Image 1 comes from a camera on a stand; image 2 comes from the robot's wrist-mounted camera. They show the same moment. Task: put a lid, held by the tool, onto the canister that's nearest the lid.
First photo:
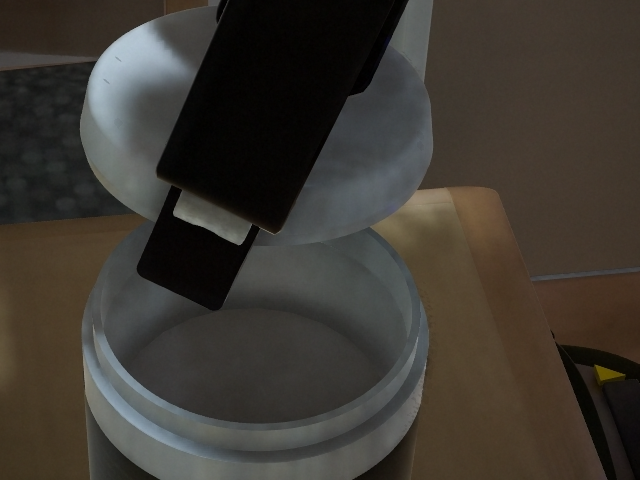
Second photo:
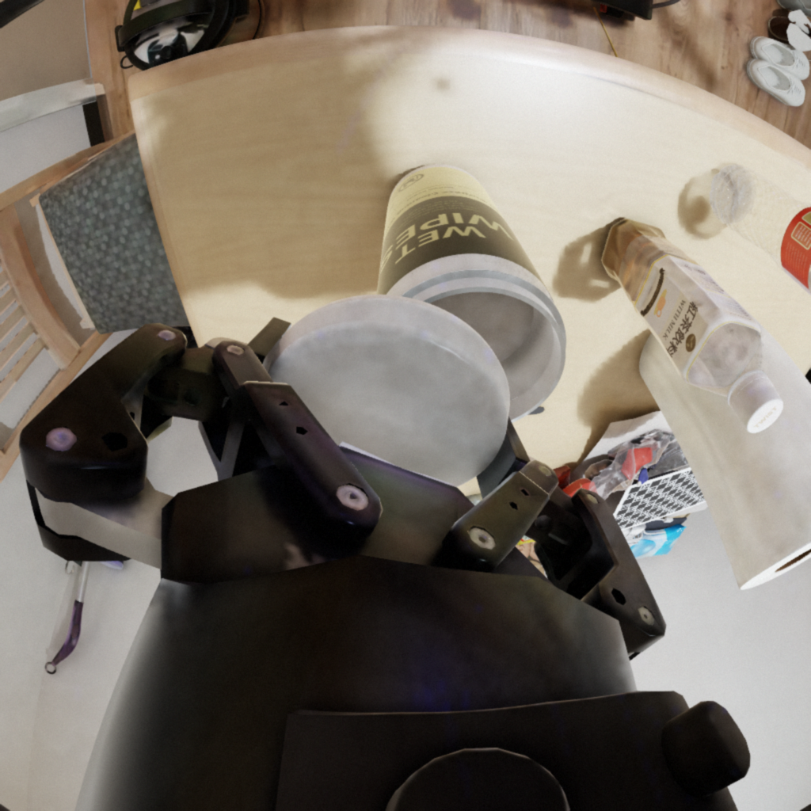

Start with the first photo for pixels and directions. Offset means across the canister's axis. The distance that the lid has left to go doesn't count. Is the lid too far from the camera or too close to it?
Too far from the camera, by 34.3 mm.
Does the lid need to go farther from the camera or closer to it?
Closer to the camera, by 34.3 mm.
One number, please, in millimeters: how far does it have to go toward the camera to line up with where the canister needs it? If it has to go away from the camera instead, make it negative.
+34.3 mm
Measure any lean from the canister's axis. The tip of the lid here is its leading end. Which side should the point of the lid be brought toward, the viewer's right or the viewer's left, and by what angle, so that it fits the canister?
The viewer's right, 2°
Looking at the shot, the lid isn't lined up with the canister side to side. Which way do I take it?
Right
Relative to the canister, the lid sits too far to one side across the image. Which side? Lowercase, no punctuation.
left
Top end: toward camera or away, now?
away
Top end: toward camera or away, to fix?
toward
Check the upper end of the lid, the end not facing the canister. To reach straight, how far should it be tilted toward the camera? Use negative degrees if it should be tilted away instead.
6°
